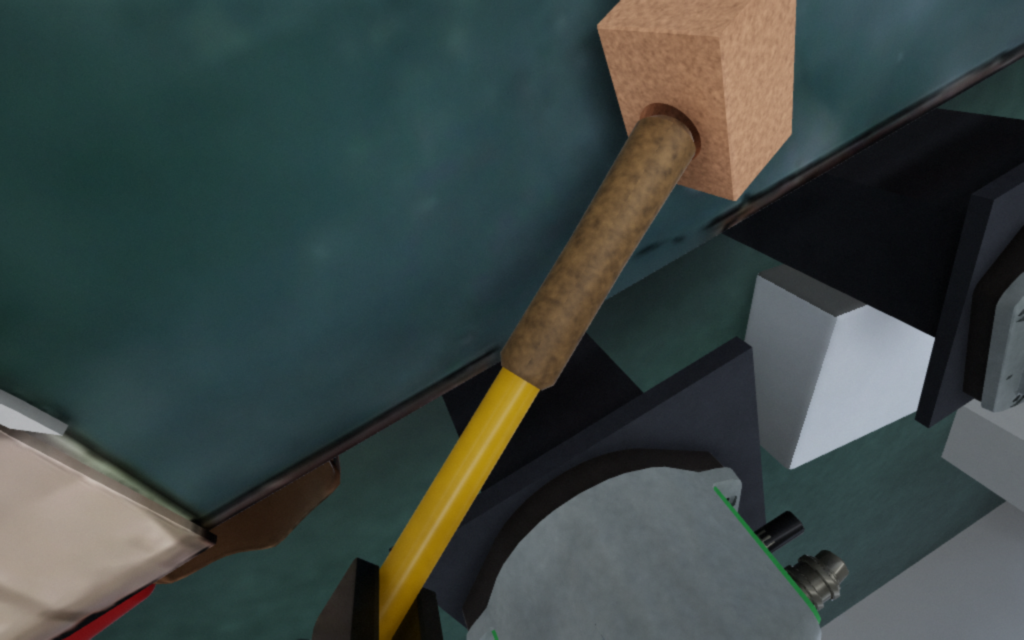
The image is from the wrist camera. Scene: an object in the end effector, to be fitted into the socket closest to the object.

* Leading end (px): (669, 131)
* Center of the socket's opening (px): (669, 133)
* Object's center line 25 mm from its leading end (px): (626, 203)
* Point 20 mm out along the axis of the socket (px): (628, 179)
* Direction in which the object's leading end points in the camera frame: [0.52, -0.85, 0.08]
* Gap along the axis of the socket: 4 mm
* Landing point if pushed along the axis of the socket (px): (677, 122)
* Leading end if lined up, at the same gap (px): (661, 142)
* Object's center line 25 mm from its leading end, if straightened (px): (615, 192)
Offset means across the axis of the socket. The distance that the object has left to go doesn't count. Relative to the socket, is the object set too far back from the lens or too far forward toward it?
Too far forward toward the lens, 6 mm.
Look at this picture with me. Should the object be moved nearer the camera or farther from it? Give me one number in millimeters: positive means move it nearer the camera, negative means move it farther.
-6 mm
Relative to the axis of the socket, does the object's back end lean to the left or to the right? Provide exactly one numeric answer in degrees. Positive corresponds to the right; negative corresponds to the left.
+10.3
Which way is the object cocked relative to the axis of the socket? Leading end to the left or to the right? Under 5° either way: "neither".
Left
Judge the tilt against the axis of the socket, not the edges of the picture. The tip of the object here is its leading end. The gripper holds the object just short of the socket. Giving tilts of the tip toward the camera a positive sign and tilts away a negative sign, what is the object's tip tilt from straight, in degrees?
+3.6°
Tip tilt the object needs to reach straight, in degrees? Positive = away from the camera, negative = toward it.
+3.6°
